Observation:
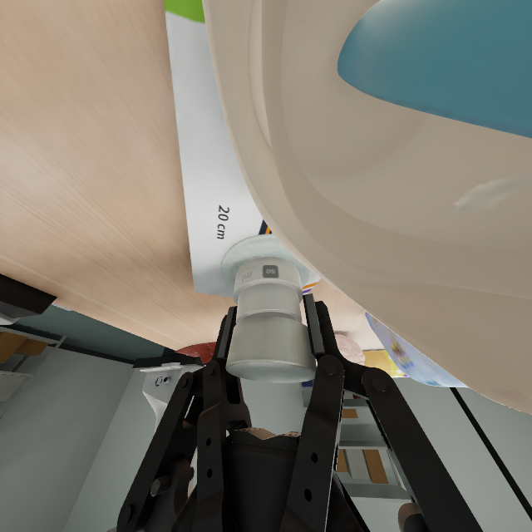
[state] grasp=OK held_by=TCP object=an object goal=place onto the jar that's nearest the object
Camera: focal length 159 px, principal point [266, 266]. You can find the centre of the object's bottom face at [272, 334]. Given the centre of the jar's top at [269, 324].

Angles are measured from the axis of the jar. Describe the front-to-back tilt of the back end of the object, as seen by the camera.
Leaning toward the camera
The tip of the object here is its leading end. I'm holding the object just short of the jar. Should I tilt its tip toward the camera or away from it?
Toward the camera.
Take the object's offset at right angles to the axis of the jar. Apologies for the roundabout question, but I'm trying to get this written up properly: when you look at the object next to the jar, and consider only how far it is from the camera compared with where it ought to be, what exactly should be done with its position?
Move it closer to the camera
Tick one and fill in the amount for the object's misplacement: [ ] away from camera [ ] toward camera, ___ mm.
Away from camera, 8 mm
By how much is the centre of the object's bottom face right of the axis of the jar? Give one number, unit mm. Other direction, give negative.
2
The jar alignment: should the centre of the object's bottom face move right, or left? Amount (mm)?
2 mm left
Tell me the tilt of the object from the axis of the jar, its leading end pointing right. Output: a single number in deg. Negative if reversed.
5
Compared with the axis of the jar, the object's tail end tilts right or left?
left
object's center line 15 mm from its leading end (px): [271, 359]
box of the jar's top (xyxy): [235, 309, 302, 335]
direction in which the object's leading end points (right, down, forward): [0.06, -0.71, 0.71]
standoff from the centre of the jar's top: 4 mm
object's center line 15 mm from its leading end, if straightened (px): [273, 359]
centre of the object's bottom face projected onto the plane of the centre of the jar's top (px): [271, 328]
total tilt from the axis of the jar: 6°
